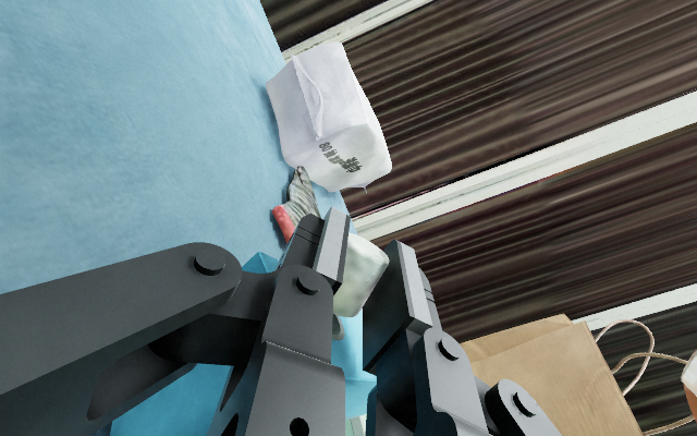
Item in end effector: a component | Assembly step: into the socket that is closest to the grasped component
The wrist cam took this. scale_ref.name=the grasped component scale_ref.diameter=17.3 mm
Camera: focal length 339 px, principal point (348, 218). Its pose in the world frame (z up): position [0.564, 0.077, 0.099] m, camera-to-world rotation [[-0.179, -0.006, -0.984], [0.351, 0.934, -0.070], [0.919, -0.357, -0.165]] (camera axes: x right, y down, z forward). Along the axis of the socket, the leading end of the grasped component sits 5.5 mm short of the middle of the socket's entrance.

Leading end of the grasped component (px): (333, 301)
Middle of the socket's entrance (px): (321, 311)
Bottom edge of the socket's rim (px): (339, 333)
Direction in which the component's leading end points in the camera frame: [-0.48, 0.85, 0.19]
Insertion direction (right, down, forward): [-0.73, 0.67, 0.13]
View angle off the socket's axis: 69 deg
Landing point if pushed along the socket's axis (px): (321, 312)
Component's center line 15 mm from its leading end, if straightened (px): (368, 271)
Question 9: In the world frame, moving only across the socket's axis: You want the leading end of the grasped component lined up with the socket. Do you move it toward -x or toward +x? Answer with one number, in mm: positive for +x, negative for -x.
-0.5
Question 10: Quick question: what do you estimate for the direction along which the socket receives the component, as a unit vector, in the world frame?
[0.00, 0.36, -0.93]
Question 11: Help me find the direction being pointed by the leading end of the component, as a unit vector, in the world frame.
[-0.11, 0.61, -0.78]
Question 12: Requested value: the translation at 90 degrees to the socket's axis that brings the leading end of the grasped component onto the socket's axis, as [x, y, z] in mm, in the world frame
[-0.5, -0.2, -0.1]
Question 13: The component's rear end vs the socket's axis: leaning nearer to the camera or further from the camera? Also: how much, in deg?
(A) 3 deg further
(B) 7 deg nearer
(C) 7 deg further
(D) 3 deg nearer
B
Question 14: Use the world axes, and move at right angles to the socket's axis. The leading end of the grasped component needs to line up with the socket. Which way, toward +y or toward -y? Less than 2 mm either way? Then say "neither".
neither
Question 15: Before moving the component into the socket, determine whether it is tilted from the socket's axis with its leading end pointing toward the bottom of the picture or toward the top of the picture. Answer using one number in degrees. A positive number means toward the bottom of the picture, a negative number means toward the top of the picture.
17
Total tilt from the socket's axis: 18 deg
